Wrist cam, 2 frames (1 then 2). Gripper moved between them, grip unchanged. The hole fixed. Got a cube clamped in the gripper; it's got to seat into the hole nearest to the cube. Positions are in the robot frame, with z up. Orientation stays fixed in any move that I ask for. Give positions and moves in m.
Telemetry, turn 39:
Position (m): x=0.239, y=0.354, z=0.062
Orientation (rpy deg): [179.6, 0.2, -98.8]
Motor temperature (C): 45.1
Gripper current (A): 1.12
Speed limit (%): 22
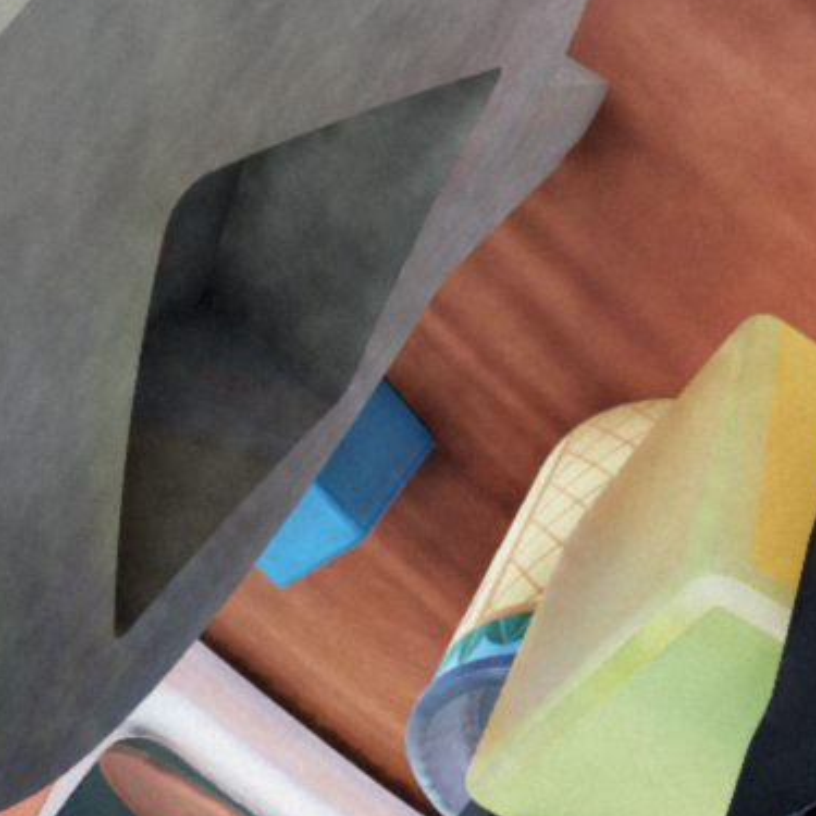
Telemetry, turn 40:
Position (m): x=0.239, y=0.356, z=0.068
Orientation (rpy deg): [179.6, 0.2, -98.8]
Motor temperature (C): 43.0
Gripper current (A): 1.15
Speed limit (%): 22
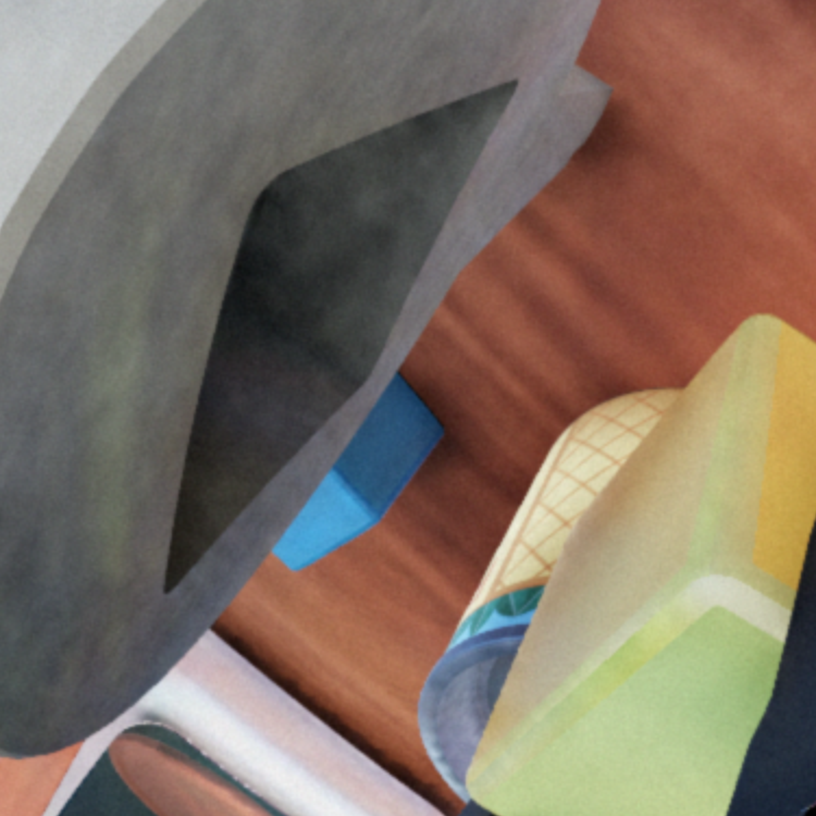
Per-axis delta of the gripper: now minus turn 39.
x=0.000, y=0.002, z=0.006
